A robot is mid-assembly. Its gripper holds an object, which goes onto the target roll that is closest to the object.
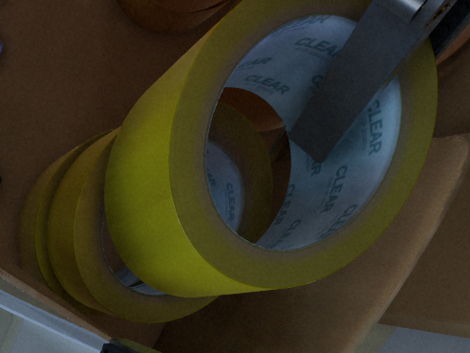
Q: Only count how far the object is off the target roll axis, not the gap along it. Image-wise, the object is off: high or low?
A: High

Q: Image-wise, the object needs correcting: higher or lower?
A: Lower

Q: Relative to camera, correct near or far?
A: Near

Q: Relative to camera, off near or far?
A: Far

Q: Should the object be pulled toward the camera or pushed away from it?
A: pulled

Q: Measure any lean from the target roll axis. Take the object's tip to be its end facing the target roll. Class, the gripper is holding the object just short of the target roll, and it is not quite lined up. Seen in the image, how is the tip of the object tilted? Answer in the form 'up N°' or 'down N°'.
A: down 8°

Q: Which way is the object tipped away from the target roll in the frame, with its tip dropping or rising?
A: dropping

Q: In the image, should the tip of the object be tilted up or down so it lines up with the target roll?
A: up

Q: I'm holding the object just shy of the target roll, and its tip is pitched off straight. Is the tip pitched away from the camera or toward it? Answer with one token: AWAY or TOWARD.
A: TOWARD
